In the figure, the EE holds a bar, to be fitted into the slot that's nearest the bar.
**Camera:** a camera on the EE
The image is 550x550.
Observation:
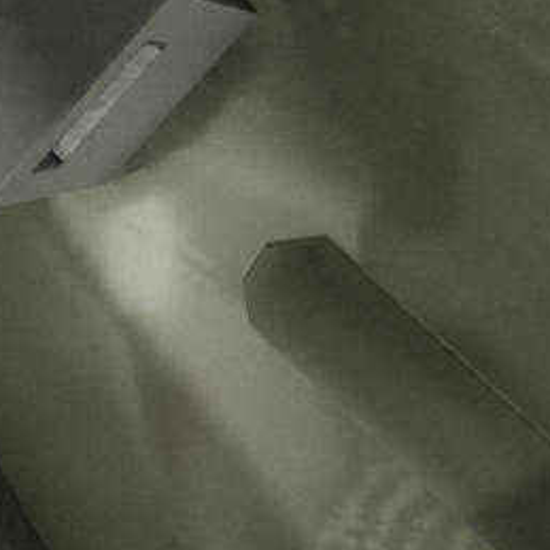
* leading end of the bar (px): (257, 254)
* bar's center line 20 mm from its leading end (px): (375, 364)
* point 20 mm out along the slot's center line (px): (214, 219)
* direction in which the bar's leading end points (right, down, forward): [-0.73, -0.68, 0.00]
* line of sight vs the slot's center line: 74.9°
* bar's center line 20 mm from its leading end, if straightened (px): (374, 370)
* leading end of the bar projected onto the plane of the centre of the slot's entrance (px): (108, 108)
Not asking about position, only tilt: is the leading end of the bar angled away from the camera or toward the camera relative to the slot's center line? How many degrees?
toward, 8.1°
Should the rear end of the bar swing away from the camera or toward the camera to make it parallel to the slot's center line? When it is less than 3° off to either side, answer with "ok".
toward
